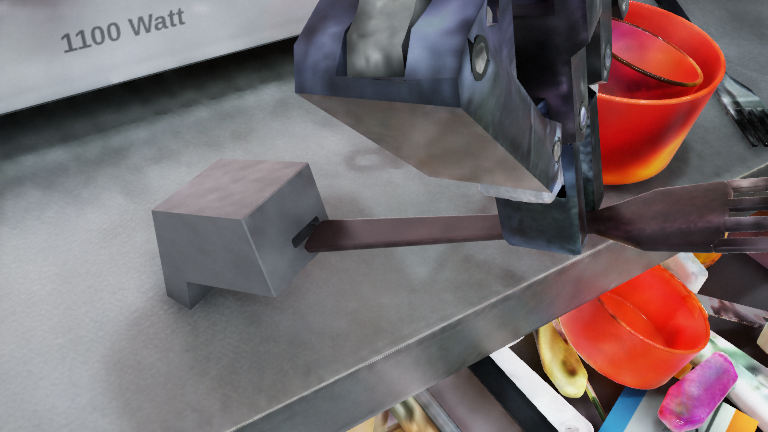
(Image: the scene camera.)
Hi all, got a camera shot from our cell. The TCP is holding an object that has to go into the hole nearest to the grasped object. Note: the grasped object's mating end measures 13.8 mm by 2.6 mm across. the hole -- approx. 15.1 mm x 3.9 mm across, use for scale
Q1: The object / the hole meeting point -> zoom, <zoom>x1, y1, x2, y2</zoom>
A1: <zoom>260, 140, 470, 350</zoom>
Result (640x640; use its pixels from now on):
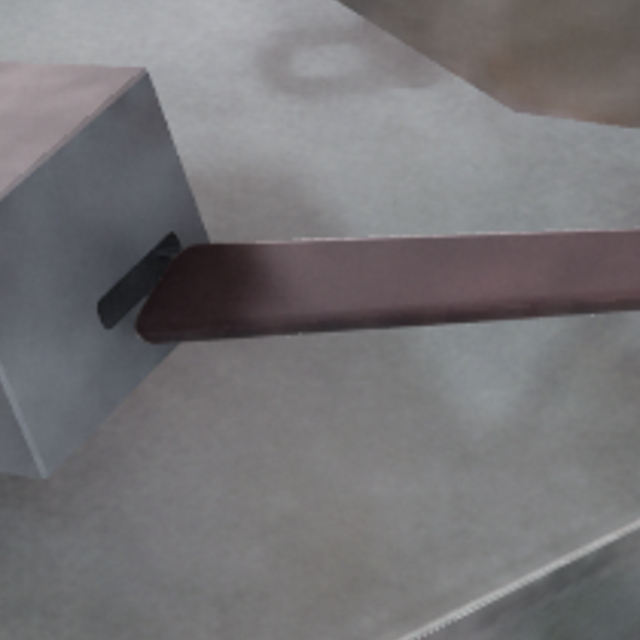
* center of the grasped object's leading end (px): (157, 294)
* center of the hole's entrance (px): (140, 280)
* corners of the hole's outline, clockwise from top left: (94, 304), (174, 228), (185, 257), (105, 334)
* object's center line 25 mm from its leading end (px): (337, 284)
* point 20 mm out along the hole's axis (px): (284, 296)
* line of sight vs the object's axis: 48 deg
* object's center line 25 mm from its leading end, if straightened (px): (342, 315)
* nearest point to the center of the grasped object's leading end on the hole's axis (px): (166, 283)
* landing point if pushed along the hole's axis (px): (131, 291)

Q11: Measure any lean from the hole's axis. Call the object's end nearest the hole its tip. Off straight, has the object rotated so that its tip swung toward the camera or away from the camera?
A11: Away from the camera

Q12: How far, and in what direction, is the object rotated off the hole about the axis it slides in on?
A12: 12 degrees counterclockwise

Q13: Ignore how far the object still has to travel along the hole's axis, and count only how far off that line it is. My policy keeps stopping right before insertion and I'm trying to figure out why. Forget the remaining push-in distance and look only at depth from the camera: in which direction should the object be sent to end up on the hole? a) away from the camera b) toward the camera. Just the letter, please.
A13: a

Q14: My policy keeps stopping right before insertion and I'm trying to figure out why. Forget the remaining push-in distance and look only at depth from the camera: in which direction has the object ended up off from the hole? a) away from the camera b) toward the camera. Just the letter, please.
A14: b

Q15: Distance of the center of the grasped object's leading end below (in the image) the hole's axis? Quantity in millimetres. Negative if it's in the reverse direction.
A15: 1.3

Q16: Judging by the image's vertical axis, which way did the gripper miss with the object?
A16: Down

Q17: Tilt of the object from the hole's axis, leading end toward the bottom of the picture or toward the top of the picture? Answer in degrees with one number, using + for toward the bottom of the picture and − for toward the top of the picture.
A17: 7
